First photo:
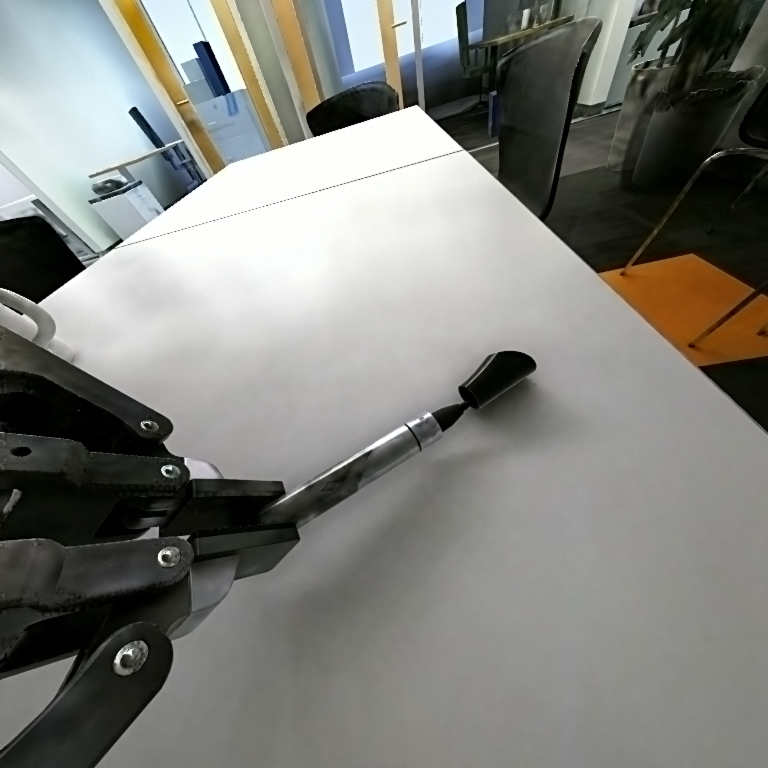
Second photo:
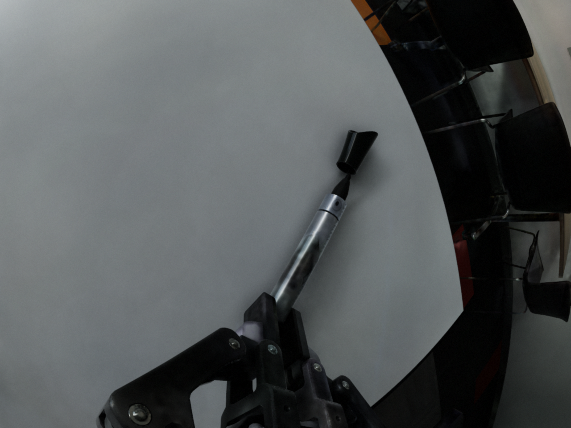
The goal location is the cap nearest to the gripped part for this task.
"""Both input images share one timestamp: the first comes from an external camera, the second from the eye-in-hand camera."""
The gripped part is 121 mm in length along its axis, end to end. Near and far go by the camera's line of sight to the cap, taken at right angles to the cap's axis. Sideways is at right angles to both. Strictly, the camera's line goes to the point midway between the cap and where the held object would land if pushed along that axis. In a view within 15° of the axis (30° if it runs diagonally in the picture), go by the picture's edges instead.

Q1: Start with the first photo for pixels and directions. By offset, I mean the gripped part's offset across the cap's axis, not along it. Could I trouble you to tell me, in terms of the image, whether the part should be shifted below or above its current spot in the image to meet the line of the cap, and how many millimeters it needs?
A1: Above, 2.4 mm

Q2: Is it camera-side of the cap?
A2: Yes.

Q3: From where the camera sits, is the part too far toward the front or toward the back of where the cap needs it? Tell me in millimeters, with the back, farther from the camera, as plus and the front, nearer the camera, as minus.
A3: -3.3 mm

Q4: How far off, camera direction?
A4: 3.3 mm too close to the camera.

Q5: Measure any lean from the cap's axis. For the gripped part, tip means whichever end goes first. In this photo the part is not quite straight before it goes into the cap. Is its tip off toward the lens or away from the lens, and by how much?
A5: Away from the lens, 5°

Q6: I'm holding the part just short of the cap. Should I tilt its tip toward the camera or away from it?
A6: Toward the camera.

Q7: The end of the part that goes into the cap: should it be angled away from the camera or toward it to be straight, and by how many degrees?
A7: Toward the camera, 5°

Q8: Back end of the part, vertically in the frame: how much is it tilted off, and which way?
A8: 5°, up

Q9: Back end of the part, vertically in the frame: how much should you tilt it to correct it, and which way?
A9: 5°, down

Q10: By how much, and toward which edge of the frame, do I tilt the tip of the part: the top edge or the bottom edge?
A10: 5° toward the top edge
